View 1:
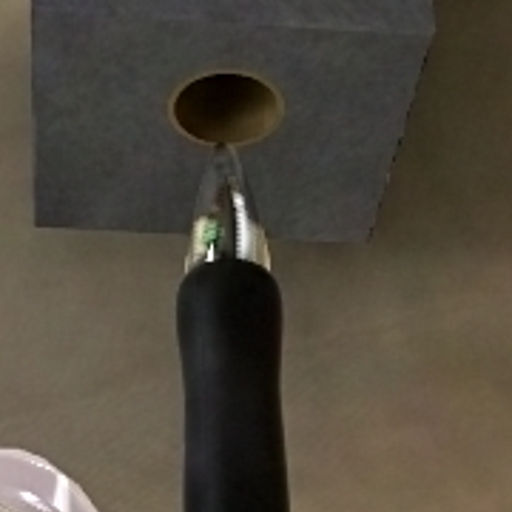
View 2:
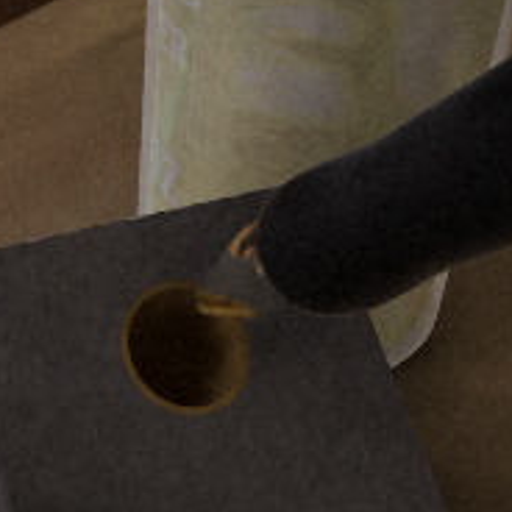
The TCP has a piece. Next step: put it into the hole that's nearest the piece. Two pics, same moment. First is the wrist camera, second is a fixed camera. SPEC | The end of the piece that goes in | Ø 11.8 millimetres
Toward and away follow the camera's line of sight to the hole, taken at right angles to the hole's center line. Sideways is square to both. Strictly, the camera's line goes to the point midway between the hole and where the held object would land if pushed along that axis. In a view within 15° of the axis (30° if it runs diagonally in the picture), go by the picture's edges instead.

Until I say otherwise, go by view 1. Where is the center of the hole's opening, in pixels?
(226, 109)
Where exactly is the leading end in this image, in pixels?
(223, 148)
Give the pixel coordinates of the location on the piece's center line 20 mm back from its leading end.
(228, 297)
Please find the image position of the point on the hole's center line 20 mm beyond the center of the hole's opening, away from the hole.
(228, 245)
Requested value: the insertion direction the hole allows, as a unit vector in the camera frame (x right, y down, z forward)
[-0.02, -0.86, 0.50]
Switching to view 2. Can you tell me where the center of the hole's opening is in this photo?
(185, 346)
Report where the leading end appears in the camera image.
(206, 301)
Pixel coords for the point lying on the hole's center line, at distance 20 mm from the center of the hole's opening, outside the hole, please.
(284, 292)
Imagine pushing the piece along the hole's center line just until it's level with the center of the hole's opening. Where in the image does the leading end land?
(170, 323)
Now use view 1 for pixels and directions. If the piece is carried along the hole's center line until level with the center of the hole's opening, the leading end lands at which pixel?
(222, 93)
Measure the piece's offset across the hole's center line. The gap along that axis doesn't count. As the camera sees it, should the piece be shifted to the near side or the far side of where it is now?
the far side
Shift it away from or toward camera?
Away
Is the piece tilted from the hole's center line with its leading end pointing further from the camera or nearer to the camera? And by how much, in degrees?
Nearer, 3°
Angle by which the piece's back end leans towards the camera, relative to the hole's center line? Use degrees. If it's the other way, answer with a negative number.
-3
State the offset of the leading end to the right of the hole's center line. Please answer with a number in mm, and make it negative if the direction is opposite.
0
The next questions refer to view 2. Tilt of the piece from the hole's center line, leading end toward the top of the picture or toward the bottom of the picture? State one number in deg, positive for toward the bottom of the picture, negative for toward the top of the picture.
-3
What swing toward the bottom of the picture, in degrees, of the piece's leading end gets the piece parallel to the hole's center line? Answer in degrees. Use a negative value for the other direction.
3
